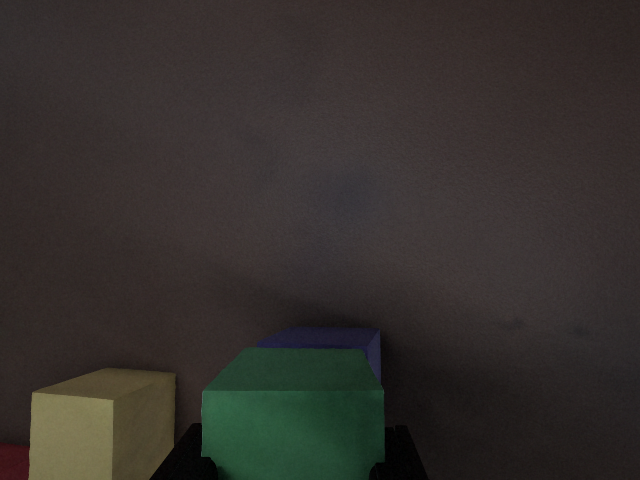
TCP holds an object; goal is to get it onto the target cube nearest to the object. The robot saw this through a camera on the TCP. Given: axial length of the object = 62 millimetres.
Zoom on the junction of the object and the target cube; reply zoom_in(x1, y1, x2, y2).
zoom_in(210, 210, 480, 480)
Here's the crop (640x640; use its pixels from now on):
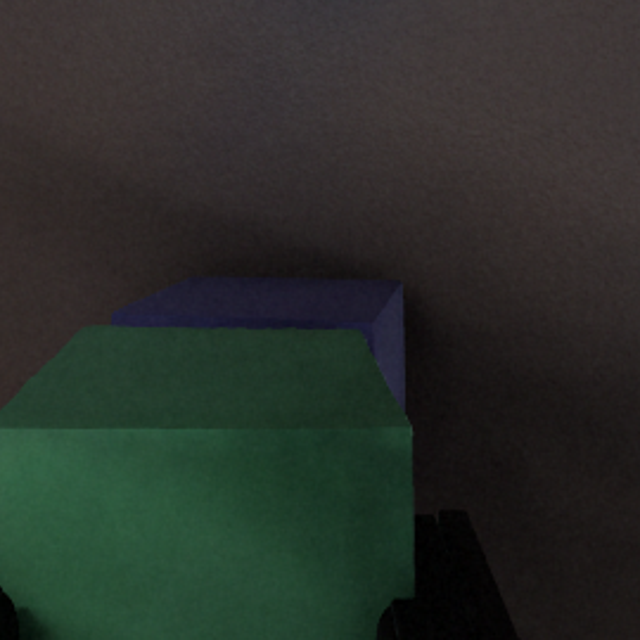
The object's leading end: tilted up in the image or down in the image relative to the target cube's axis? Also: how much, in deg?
up, 2°
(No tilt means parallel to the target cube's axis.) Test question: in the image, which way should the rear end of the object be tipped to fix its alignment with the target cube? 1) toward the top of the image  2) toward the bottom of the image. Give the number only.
1
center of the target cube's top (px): [236, 459]
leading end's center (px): [221, 471]
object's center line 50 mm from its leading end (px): [203, 604]
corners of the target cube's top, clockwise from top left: [107, 309], [375, 321], [378, 625], [104, 590]
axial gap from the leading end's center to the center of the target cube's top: 9.2 mm
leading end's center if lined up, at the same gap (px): [224, 474]
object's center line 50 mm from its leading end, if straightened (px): [127, 587]
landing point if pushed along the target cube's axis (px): [233, 457]
